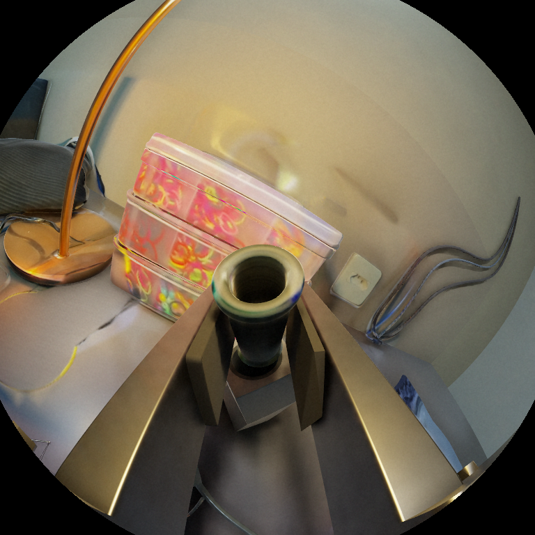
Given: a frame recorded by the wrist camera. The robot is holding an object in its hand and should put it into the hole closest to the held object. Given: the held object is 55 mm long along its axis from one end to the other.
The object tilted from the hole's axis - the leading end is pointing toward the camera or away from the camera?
Away
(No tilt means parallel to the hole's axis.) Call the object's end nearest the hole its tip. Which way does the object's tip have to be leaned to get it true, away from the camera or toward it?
Toward
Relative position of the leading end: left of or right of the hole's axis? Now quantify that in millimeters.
Right, 2.8 mm
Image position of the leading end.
[259, 346]
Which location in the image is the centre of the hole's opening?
[255, 357]
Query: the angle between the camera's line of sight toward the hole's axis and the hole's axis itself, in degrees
34°
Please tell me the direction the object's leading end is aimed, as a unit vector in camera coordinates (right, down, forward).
[0.00, 0.58, 0.82]
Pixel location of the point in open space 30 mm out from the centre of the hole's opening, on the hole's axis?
[248, 313]
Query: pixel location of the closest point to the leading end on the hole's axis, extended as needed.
[253, 347]
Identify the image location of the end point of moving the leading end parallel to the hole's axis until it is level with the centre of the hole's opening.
[261, 356]
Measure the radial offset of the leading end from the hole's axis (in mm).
2.8 mm
